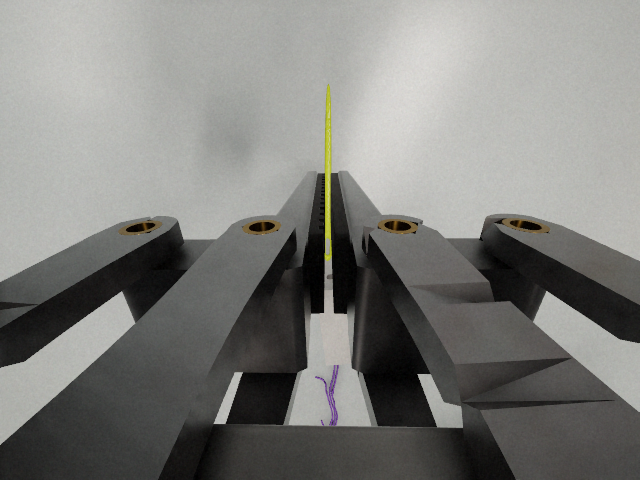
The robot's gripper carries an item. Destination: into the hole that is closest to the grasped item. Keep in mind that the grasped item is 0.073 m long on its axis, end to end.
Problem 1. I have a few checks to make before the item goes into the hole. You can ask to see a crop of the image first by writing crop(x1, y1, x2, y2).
crop(270, 180, 390, 300)
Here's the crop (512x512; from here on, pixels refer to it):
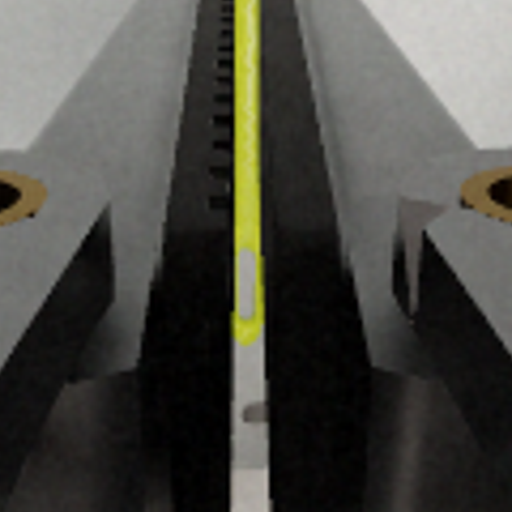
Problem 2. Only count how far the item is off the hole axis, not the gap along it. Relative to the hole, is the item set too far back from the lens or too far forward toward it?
Too far back from the lens, 4.0 mm.
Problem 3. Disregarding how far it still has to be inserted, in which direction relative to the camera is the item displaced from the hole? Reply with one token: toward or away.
away
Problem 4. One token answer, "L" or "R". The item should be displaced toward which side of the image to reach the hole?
R
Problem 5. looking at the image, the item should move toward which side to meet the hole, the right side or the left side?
the right side
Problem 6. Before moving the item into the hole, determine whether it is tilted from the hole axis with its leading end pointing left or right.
Left
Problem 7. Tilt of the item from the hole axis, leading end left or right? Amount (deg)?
6° left
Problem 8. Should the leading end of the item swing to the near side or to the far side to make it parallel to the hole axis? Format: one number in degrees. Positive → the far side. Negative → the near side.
0
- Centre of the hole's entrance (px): (267, 412)
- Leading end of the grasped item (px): (245, 344)
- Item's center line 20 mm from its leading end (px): (246, 176)
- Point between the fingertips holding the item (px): (246, 76)
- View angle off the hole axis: 57°
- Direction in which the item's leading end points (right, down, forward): [0.01, 0.91, 0.42]
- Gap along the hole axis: 6.6 mm
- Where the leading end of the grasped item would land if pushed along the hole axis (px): (251, 394)
